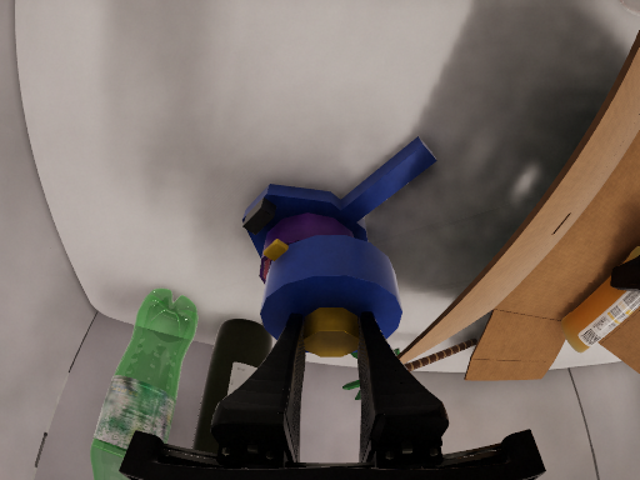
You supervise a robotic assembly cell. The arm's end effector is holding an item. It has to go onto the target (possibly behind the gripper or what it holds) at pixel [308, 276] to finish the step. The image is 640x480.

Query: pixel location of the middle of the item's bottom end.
(331, 283)
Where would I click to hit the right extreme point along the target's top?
(359, 278)
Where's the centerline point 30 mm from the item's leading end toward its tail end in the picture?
(331, 328)
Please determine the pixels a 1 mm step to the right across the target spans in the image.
1.6
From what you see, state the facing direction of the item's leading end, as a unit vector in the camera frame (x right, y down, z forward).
[0.02, -0.66, 0.75]
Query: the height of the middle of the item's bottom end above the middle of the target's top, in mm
15.3 mm
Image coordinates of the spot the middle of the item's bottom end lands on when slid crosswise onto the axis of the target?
(307, 296)
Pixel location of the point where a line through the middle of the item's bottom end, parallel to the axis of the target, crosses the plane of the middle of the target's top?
(331, 263)
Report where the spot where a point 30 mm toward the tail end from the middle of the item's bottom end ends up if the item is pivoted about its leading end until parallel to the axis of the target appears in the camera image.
(330, 329)
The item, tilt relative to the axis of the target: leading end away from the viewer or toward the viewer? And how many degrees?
Away, 1.3°
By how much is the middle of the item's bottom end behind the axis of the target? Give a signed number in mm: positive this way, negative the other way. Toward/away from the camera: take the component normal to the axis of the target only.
-13.0
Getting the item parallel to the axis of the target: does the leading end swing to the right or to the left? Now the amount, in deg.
Right, 0.3°
